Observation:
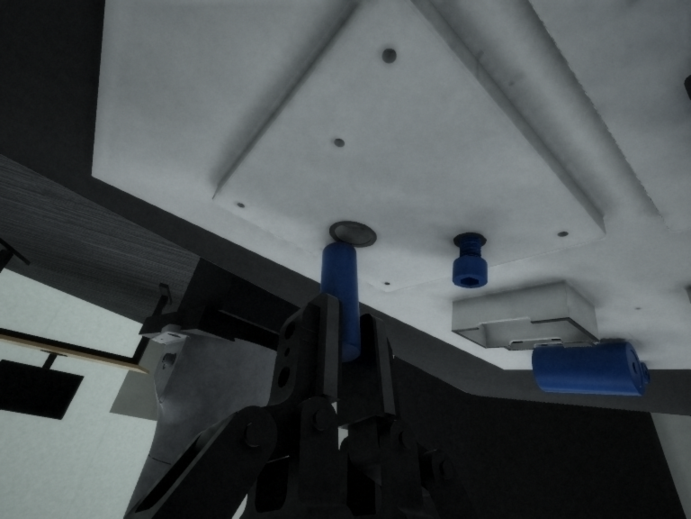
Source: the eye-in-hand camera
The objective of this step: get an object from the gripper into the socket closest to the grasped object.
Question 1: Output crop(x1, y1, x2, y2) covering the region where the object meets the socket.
crop(280, 180, 410, 310)
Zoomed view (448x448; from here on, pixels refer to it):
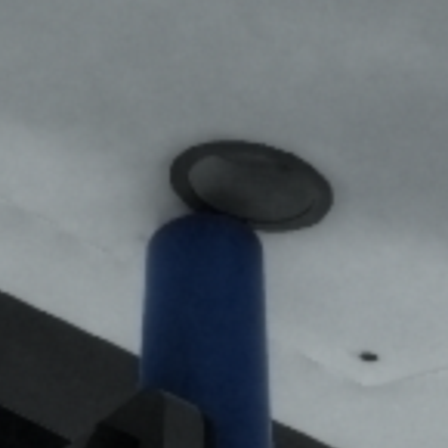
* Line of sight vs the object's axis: 46°
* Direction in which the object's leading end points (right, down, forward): [-0.02, -0.73, 0.68]
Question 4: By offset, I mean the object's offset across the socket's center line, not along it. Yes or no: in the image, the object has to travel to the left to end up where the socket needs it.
No
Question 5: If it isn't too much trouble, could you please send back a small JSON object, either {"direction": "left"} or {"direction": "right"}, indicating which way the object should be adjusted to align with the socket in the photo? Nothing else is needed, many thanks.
{"direction": "right"}
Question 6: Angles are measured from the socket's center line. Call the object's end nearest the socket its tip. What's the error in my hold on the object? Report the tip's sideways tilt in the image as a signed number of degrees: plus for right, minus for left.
-10°
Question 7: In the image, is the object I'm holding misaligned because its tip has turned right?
No
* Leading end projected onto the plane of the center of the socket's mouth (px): (211, 219)
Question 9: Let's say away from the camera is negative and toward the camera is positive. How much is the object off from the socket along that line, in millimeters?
-9.8 mm
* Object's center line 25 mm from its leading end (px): (206, 402)
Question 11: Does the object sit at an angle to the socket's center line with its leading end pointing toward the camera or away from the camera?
Away
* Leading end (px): (204, 252)
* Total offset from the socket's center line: 10.7 mm
